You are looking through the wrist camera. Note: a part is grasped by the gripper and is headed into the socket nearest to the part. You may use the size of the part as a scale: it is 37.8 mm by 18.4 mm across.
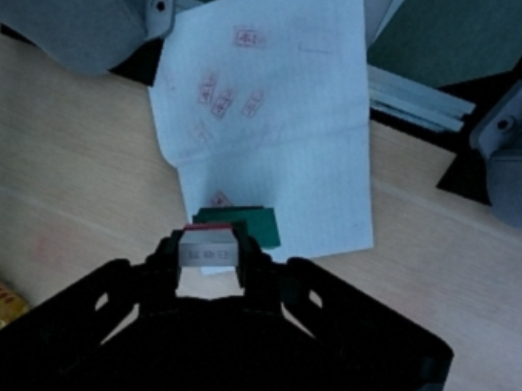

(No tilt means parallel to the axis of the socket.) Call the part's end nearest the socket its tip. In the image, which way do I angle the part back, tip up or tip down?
Tip down
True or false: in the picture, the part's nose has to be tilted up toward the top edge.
False
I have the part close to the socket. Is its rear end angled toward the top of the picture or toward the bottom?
Bottom
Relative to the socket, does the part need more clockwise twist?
No.
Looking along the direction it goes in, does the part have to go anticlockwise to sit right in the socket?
Yes
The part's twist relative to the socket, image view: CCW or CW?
CW
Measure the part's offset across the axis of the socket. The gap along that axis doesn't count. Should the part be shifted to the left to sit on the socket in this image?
No
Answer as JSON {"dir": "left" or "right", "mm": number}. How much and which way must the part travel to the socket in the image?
{"dir": "right", "mm": 15.9}
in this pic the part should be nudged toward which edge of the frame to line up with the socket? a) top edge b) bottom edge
a
